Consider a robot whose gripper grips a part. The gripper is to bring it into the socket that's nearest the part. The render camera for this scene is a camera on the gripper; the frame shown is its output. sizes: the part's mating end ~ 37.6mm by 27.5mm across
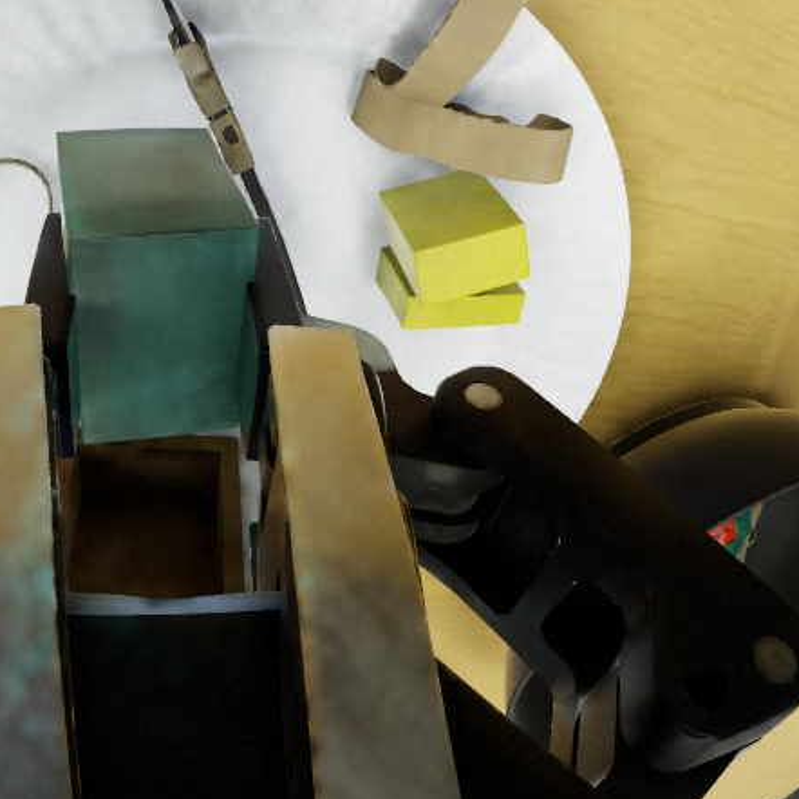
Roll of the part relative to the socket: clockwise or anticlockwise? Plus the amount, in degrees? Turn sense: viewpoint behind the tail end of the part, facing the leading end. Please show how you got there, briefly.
Across its leading end, its midline runs from [72, 375] to [217, 363]
Matched to the socket, that would run from [73, 366] to [219, 373]
So it's rolled about 12° anticlockwise
So: Anticlockwise, 12°
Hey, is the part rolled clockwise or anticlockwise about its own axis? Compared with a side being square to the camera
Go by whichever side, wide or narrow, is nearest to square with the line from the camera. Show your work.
Across its leading end, its midline runs from [72, 375] to [217, 363]
Square to the camera, that would run from [72, 369] to [218, 370]
So it's rolled about 8° anticlockwise
So: Anticlockwise
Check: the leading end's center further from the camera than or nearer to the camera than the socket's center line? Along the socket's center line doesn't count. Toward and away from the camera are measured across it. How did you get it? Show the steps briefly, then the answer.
Leading end at [145, 370], socket at [142, 520]
Gap along the axis ≈ 16.5 mm
Pushed straight in, it lands at [145, 436]
Its miss has a component of 84.0 px further from the camera
Scale that way ≈ 3.74 px/mm
Offset = 84.0 / 3.74 = 22.5 mm
So: Further
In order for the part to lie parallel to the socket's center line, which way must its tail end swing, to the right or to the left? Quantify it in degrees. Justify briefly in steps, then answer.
Leading end at [145, 370]
30 mm back along its center line: [147, 228]
If it were straight, that would be at [146, 223]
The difference has a component of 0.7 px to the right
At about 6.1 px/mm, that's 0.7 / 6.1 = 0.1 mm
Its tail end leans asin(0.1 / 30) = 0° that way
So: 0°
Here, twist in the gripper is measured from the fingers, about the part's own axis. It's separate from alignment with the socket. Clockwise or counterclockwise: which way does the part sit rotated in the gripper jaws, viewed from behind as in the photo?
Counterclockwise
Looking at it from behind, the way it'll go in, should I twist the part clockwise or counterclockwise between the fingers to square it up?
clockwise
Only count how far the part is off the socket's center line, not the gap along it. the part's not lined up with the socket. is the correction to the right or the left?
to the left
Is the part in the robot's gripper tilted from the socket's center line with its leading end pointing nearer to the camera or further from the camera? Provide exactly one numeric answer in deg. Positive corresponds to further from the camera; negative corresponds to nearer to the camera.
+3
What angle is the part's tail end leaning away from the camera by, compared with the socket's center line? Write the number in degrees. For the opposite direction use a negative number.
-3
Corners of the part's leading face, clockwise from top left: [67, 316], [198, 306], [241, 432], [80, 448]
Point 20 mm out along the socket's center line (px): [141, 436]
